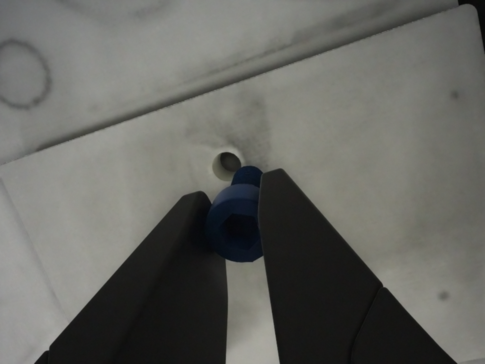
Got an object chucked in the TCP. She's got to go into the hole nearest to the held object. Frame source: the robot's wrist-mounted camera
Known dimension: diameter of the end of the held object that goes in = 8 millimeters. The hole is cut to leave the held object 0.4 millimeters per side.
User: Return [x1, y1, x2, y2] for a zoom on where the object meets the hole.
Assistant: [180, 150, 330, 300]
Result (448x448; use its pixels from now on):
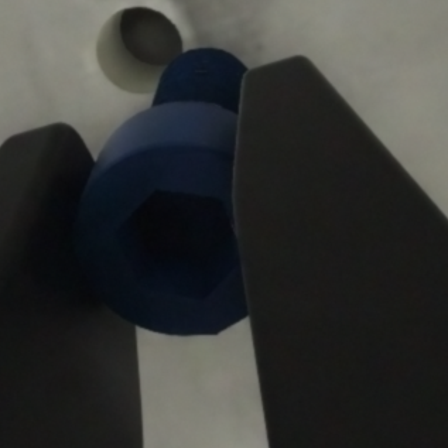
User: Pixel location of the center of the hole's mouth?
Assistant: (139, 50)
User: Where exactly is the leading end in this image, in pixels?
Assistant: (206, 92)
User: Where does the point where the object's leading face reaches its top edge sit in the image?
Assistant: (206, 45)
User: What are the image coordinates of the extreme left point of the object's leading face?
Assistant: (158, 91)
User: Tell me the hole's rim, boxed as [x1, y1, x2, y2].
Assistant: [96, 7, 182, 92]
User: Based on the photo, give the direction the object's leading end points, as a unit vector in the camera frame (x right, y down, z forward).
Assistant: [0.08, -0.32, 0.94]
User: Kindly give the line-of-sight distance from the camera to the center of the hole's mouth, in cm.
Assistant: 10.8 cm
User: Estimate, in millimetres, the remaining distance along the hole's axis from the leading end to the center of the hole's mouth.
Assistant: Can't tell exactly from nearly end-on: about 12 to 24 mm. A look from the side would help.
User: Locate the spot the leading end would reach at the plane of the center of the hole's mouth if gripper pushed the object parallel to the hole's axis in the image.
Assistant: (225, 47)
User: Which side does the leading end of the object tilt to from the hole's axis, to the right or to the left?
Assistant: Left
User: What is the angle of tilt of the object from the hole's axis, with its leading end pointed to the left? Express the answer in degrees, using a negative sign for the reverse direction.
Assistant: +2.2
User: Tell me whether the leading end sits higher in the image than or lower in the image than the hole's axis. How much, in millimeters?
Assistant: Higher, 0.5 mm
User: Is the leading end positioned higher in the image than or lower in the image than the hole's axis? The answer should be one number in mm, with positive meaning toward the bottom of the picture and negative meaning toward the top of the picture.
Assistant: -0.5
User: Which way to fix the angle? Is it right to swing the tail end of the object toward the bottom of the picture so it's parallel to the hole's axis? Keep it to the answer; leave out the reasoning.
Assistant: No
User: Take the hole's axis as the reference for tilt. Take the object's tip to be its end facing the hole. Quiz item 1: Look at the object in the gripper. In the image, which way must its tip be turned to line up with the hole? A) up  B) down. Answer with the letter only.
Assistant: B
